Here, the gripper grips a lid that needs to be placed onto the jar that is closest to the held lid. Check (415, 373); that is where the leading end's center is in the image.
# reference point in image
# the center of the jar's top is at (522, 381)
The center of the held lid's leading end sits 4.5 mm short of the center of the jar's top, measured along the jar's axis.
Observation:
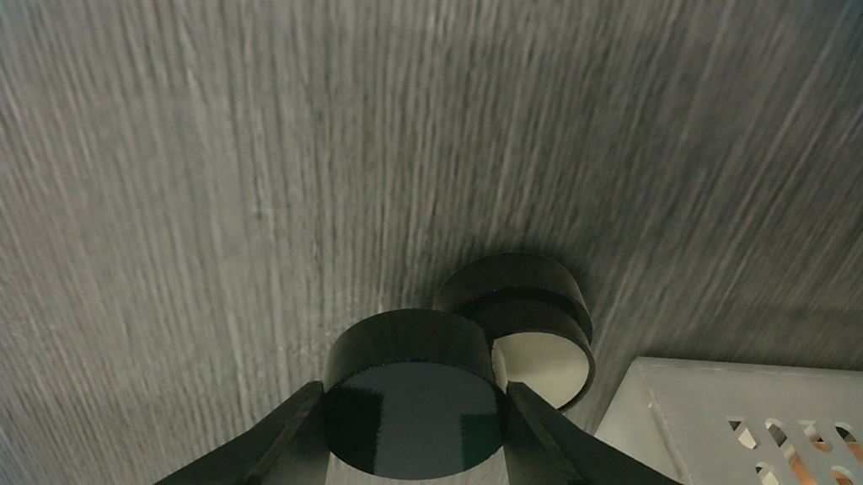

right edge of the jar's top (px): (596, 371)
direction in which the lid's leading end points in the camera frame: [-0.02, -0.59, 0.81]
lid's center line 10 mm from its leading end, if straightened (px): (416, 406)
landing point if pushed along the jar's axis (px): (414, 360)
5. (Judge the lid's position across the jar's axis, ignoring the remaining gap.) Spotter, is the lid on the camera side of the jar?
Yes
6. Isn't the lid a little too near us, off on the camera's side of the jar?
Yes
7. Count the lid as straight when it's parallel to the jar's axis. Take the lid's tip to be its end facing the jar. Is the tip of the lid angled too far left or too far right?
Too far right
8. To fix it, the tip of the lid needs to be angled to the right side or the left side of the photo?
It needs to be angled to the left side.
